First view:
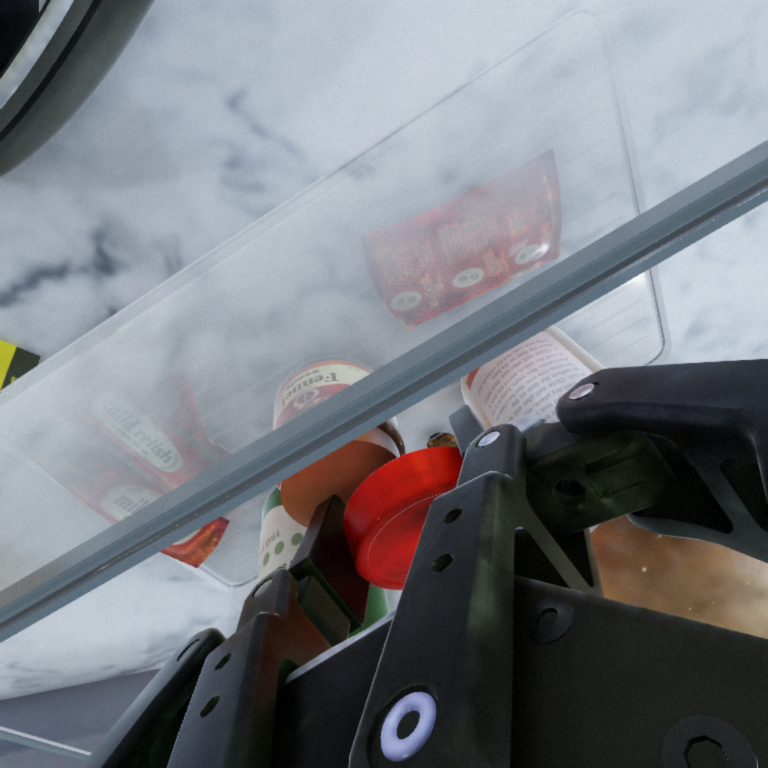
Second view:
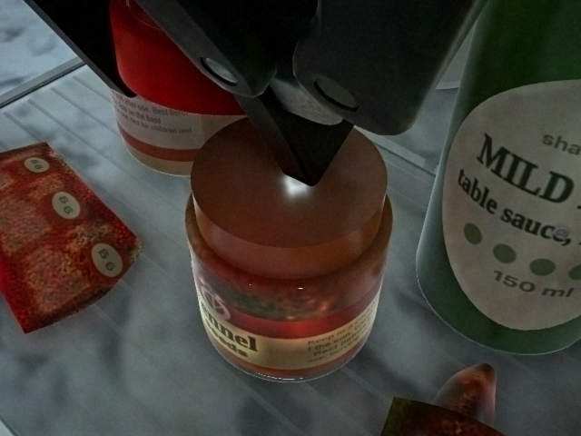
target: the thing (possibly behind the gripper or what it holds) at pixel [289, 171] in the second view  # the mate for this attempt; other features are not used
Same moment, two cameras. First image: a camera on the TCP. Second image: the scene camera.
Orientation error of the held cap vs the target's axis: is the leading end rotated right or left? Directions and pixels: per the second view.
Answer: Left
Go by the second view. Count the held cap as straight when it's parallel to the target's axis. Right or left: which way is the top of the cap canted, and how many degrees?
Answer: Right, 2 degrees
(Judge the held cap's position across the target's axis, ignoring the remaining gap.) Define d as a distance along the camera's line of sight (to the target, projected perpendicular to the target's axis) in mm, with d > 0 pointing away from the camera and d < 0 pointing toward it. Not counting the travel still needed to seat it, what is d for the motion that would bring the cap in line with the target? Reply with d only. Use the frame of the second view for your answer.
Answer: -17.5
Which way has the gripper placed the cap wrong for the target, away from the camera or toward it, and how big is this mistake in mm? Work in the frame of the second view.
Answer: Away from the camera, 17.5 mm.
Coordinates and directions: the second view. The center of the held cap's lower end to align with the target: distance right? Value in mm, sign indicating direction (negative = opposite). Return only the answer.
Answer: 10.7
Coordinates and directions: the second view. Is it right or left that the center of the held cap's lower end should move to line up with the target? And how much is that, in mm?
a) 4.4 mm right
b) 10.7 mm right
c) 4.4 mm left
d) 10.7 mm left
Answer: b
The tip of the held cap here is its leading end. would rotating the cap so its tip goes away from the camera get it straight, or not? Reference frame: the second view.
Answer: yes
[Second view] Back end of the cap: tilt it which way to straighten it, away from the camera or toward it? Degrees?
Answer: Toward the camera, 8°
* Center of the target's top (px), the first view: (344,489)
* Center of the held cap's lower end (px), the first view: (418,504)
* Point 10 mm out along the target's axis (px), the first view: (348,514)
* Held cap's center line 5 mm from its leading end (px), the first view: (424,517)
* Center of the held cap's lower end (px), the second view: (231,59)
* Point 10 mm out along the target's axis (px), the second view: (289,133)
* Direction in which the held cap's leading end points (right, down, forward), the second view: [-0.02, 0.76, 0.65]
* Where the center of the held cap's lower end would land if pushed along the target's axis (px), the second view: (235,118)
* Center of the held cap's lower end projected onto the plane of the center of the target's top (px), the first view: (406,468)
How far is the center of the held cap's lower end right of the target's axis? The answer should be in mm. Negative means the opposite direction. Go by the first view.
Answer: 20.4
